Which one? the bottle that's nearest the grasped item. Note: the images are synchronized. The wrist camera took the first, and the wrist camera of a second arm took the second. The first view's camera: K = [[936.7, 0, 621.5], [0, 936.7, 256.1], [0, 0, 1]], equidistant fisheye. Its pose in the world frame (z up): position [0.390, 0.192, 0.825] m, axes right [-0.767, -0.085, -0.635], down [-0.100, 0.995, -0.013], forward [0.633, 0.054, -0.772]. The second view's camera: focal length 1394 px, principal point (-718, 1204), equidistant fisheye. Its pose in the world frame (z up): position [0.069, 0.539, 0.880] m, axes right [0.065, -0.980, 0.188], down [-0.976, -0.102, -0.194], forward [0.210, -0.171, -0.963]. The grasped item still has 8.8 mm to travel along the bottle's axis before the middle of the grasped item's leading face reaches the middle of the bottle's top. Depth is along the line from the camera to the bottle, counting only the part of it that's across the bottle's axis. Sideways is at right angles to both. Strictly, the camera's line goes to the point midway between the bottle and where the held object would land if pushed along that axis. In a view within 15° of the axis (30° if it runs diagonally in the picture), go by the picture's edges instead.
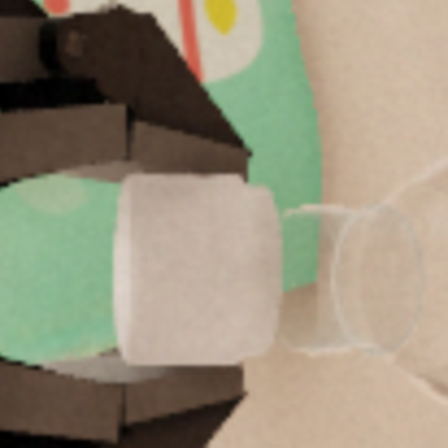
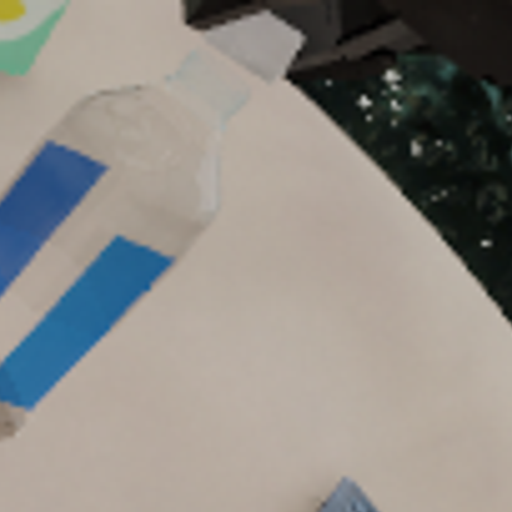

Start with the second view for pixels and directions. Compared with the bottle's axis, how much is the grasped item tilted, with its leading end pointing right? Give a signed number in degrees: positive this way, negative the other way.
9.0
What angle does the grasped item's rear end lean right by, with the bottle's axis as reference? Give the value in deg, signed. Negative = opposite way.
-9.0
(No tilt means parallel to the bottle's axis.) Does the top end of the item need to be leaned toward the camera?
Yes
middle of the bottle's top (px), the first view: (302, 279)
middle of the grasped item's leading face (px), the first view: (260, 270)
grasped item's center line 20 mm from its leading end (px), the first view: (147, 268)
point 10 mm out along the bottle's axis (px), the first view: (254, 279)
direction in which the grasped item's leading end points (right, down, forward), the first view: [0.81, 0.02, 0.59]
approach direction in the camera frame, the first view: [0.64, 0.01, 0.77]
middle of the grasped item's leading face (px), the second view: (237, 61)
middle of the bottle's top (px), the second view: (220, 74)
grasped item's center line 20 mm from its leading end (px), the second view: (261, 20)
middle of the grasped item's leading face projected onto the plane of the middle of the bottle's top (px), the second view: (223, 77)
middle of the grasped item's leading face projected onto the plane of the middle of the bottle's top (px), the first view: (303, 270)
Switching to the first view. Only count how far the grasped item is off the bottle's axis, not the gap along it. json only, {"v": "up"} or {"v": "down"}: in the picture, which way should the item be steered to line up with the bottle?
{"v": "down"}
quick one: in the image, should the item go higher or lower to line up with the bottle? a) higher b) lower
b
